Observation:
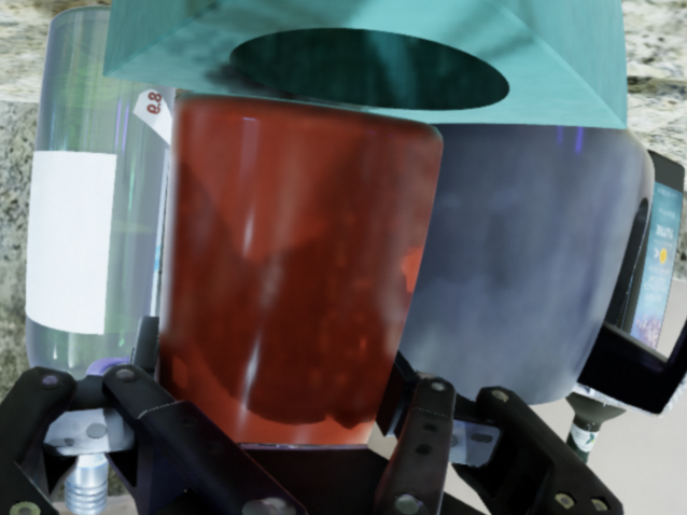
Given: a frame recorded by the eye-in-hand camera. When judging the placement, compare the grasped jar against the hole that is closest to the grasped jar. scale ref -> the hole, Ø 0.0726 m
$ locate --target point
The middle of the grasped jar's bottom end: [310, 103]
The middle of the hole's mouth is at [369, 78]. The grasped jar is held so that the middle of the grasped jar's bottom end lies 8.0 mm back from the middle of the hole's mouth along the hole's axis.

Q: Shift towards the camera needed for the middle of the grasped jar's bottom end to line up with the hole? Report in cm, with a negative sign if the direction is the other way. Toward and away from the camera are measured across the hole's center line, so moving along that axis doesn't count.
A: 0.31
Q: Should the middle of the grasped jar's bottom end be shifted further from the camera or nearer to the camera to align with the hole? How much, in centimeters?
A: nearer, 0.31 cm
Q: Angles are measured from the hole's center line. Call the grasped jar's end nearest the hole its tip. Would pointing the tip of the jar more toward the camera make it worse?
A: Yes
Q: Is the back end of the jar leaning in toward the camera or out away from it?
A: away
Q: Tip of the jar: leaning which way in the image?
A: Right
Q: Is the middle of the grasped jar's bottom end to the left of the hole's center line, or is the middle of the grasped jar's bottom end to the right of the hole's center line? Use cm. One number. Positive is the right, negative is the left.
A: -1.48
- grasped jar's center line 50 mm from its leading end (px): [287, 279]
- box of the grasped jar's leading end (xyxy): [181, 90, 439, 125]
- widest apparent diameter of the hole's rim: 282 px
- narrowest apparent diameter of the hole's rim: 76 px
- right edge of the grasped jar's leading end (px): [437, 125]
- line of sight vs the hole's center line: 75.1°
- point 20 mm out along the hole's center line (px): [363, 153]
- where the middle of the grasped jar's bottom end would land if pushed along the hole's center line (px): [312, 75]
